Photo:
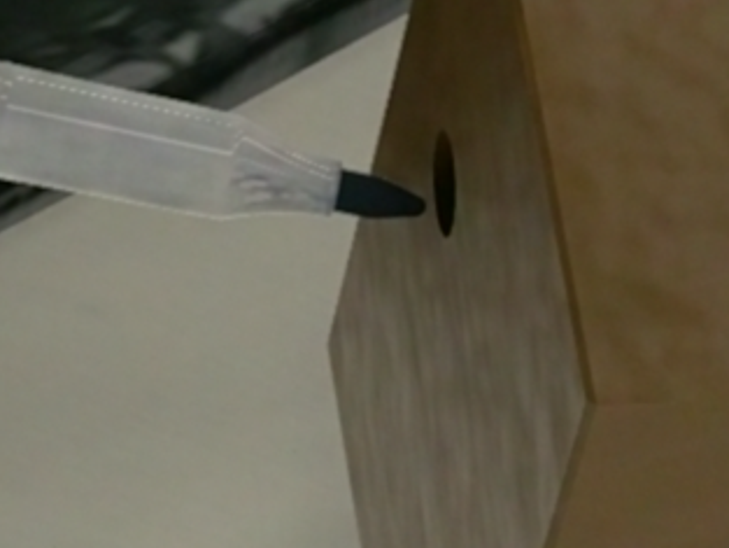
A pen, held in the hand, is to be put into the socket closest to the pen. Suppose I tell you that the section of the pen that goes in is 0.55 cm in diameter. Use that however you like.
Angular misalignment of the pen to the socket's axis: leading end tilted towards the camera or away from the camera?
towards

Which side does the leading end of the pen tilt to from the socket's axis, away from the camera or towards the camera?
towards

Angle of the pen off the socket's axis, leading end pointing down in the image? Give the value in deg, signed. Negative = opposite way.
14

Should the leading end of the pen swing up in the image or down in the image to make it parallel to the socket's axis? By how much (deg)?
14 deg up

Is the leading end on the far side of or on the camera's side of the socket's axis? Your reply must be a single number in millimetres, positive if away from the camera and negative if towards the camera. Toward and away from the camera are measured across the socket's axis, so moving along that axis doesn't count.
-2

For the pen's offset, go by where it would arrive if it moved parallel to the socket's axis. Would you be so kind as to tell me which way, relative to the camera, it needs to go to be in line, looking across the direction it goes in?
Away from the camera
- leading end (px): [426, 208]
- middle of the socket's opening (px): [444, 183]
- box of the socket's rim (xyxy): [433, 128, 455, 238]
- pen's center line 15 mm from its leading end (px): [231, 167]
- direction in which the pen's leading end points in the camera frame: [0.98, 0.20, 0.02]
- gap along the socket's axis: 2 mm
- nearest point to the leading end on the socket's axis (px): [421, 184]
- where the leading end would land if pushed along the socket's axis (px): [449, 207]
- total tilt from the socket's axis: 17 deg
